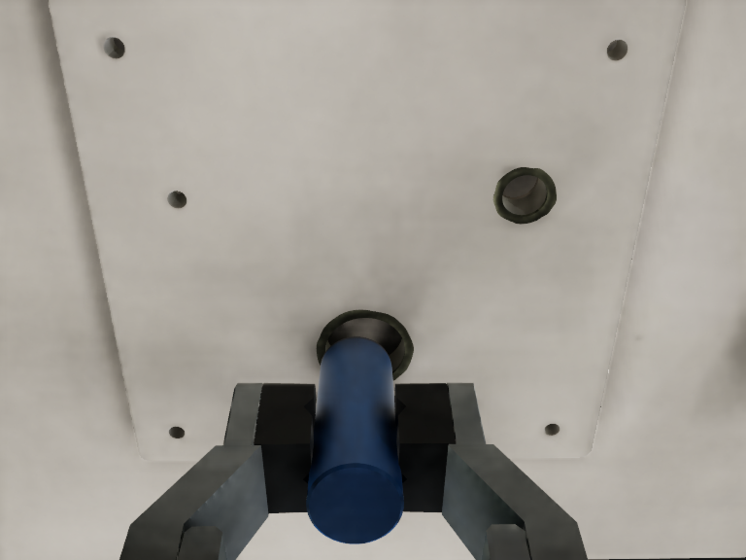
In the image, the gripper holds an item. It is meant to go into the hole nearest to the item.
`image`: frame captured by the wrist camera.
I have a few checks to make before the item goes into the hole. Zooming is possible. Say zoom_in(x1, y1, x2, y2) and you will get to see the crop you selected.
zoom_in(170, 160, 570, 560)
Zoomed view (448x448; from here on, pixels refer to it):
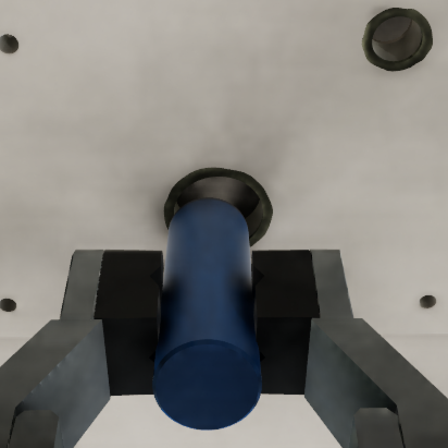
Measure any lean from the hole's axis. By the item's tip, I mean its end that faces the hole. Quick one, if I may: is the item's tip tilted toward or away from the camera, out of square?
Away
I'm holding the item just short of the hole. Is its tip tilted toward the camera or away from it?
Away from the camera.
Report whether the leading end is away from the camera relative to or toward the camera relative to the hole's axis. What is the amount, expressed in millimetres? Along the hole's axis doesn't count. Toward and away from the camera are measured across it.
3.3 mm away
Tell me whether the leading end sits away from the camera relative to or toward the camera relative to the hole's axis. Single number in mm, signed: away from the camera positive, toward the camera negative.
3.3
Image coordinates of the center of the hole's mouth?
[218, 213]
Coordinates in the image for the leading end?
[208, 232]
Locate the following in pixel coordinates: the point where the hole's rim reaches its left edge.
[173, 214]
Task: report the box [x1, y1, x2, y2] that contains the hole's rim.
[174, 176, 262, 249]
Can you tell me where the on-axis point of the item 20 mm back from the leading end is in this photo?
[208, 284]
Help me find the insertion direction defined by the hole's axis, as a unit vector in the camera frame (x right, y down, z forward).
[-0.02, -0.51, 0.86]
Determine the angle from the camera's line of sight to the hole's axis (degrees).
36
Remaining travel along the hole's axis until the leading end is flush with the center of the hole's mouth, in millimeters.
1.8 mm
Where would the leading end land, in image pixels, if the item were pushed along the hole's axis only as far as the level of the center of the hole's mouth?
[208, 227]
